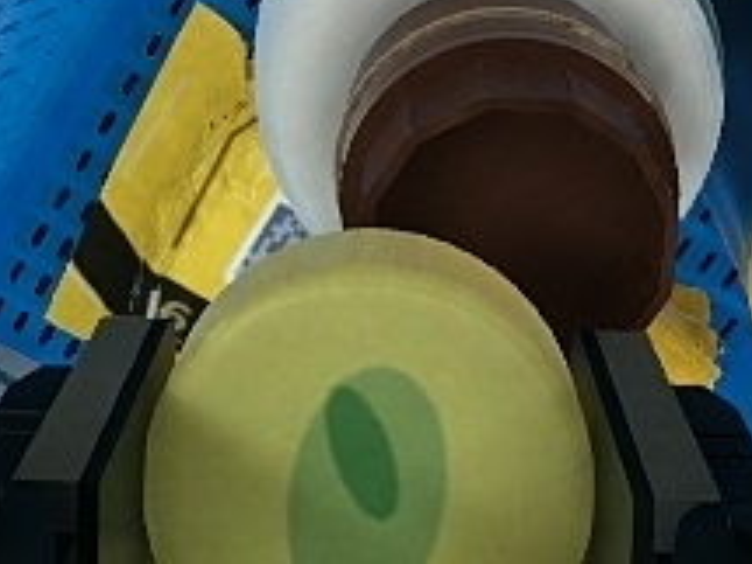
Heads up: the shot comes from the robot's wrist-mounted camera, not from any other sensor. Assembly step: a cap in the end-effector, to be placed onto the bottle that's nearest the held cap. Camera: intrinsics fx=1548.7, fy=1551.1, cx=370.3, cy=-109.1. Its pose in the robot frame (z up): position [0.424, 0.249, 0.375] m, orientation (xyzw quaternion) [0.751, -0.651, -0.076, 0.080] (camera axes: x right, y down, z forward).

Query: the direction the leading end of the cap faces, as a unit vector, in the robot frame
[-0.18, -0.04, -0.98]
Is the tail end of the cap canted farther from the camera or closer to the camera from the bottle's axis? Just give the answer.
closer
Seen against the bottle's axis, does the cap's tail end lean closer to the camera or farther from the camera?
closer
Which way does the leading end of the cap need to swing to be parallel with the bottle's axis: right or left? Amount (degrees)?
0°
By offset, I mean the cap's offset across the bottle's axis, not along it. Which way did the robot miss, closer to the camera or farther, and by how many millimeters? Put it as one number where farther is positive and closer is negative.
+10.0 mm
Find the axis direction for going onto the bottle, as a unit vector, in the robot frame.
[0.00, 0.00, -1.00]
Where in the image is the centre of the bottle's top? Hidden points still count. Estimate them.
(519, 247)
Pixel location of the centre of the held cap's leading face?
(371, 429)
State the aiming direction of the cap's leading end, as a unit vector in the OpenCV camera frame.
[0.03, -0.03, 1.00]
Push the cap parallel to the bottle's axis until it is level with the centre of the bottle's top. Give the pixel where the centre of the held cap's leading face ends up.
(373, 344)
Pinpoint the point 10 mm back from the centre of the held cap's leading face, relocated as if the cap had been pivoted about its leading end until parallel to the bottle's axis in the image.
(370, 491)
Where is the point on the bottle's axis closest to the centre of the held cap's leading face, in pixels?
(533, 322)
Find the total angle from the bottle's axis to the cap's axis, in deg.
11
